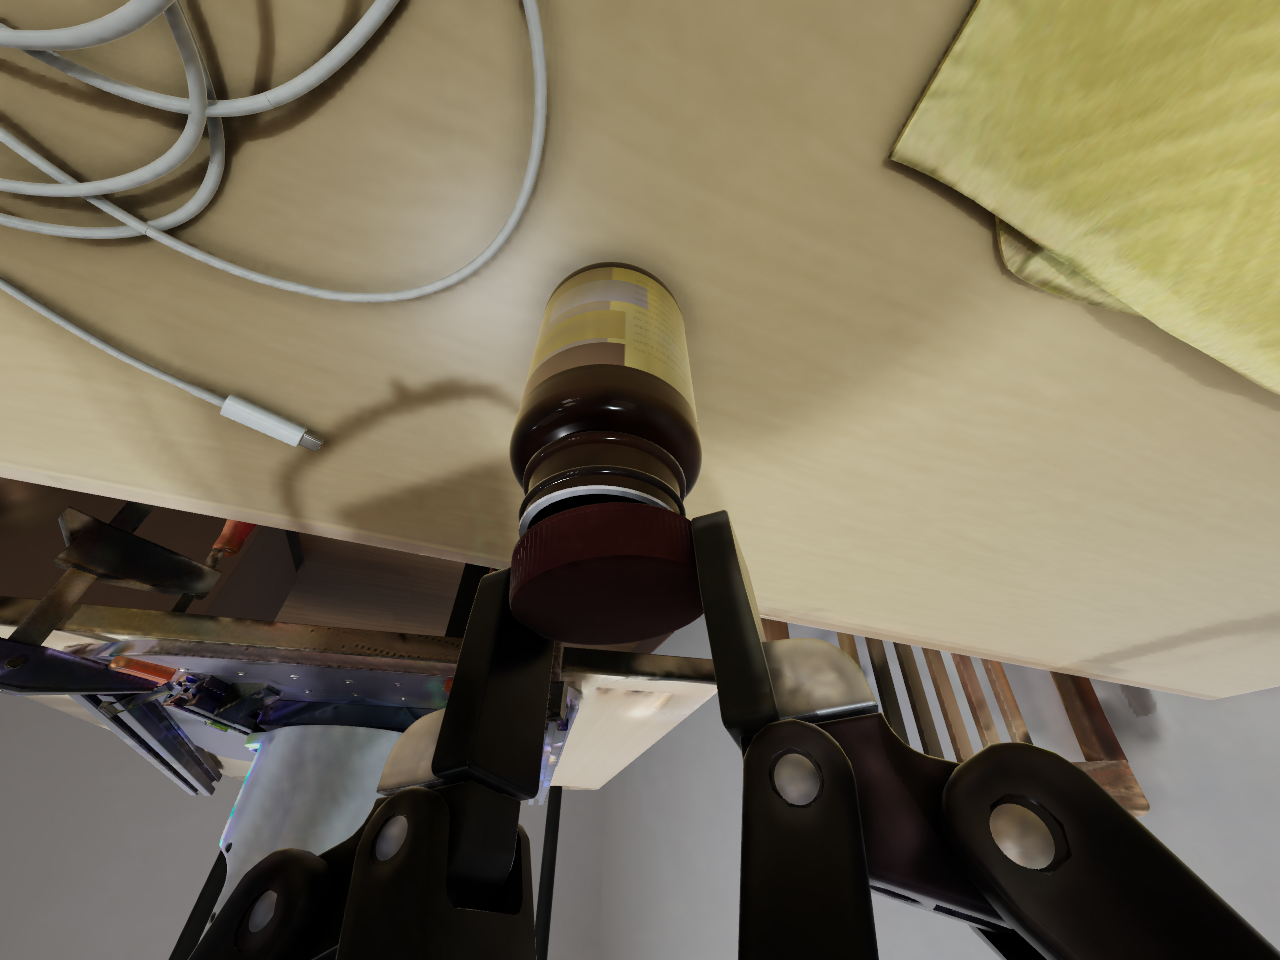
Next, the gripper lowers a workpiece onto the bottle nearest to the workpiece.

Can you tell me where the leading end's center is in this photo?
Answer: [611, 560]
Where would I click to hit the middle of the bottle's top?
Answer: [602, 541]
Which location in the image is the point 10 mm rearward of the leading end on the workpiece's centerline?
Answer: [614, 604]
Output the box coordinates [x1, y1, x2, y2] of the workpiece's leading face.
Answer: [512, 501, 706, 603]
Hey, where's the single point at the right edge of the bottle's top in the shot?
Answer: [685, 544]
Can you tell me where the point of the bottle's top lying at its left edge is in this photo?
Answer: [517, 537]
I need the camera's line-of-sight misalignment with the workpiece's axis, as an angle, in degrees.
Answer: 60°
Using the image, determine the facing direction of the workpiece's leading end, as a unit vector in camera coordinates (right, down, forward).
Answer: [-0.09, -0.76, 0.65]
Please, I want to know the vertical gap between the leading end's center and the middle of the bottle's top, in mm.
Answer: 3 mm
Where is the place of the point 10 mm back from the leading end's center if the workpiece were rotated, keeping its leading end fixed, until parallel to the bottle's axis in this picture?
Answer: [610, 604]
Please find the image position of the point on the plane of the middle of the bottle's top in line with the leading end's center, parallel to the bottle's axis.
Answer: [612, 548]
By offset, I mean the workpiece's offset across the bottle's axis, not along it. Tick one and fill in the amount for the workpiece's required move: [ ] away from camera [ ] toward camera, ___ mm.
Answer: Toward camera, 3 mm
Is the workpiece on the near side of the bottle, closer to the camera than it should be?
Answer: No
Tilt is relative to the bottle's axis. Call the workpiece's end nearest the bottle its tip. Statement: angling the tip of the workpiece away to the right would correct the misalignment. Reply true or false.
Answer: true
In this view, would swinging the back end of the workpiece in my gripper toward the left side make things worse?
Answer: No
